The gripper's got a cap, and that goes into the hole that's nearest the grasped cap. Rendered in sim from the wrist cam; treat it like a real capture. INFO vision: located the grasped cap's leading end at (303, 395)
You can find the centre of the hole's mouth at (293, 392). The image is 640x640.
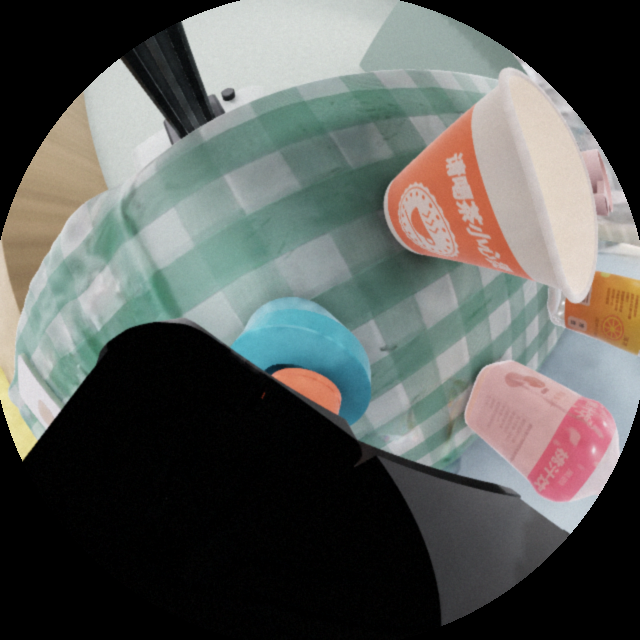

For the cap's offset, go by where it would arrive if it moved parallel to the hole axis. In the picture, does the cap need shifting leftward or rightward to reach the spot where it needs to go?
It needs shifting leftward.
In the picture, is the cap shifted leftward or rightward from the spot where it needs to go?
It's shifted rightward.
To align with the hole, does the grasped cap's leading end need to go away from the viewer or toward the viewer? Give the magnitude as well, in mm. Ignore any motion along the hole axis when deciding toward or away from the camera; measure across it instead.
4.4 mm away
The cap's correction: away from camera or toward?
Away from the camera.
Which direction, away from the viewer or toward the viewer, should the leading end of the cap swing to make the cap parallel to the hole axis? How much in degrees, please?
6° away
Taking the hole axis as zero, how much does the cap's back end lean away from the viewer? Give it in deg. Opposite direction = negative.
6
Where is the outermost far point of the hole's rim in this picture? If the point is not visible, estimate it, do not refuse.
(286, 413)
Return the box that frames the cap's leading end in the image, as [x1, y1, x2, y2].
[267, 368, 341, 416]
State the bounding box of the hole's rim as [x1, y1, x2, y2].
[258, 363, 329, 416]
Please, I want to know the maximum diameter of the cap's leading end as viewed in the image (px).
76
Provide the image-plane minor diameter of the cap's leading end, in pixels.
45
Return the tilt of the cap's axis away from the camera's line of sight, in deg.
53
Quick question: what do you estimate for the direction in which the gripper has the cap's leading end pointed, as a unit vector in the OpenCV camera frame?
[0.18, -0.53, 0.83]
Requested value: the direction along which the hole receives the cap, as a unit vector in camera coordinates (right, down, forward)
[0.16, -0.45, 0.88]
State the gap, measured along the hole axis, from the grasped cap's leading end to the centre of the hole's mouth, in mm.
3.5
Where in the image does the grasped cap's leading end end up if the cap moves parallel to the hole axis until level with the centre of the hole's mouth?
(305, 389)
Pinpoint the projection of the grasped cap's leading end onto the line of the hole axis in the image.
(291, 397)
